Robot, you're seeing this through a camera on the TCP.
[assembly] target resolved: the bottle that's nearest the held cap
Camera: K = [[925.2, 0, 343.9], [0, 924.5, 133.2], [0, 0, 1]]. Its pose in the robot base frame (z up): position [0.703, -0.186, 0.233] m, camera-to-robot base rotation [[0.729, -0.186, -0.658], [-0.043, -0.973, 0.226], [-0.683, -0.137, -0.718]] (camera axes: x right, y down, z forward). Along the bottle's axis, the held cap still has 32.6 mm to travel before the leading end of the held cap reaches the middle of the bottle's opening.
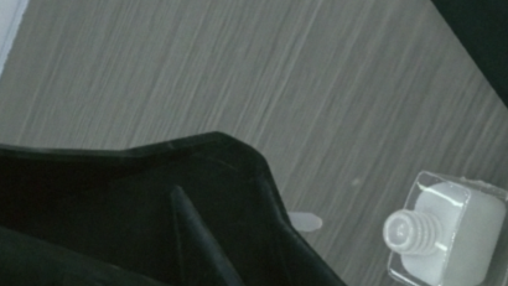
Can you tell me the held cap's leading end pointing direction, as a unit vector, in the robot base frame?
[-0.06, 0.01, -1.00]

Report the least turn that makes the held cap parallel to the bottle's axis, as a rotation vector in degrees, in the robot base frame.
[-1, -3, 0]

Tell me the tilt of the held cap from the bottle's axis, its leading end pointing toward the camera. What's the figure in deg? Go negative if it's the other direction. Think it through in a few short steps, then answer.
If it were straight, the held cap would be seen about 45° from end-on
It's seen about 41° from end-on
Its back end leans 45 - 41 = 4° toward the camera, so its leading end points away from the camera
=> -4

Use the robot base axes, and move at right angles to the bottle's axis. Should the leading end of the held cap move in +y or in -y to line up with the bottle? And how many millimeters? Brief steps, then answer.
Move down in the image ≈ 0.2 mm, along [-0.19, -0.98, 0.00]
Move away from the camera ≈ 3.1 mm, along [-0.98, 0.19, 0.00]
y: 0.2 × -0.98 + 3.1 × 0.19 = 0.4 mm
=> +y, 0.4 mm

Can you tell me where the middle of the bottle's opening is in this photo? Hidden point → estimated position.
(397, 231)

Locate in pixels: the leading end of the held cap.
(318, 223)

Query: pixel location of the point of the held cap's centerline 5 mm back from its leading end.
(304, 221)

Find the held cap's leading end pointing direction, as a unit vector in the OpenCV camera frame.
[0.64, 0.14, 0.76]

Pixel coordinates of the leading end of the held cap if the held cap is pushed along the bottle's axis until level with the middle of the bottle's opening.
(406, 231)

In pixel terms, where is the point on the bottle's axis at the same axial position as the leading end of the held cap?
(309, 222)

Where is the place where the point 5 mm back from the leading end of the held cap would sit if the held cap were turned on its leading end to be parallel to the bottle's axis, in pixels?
(303, 221)
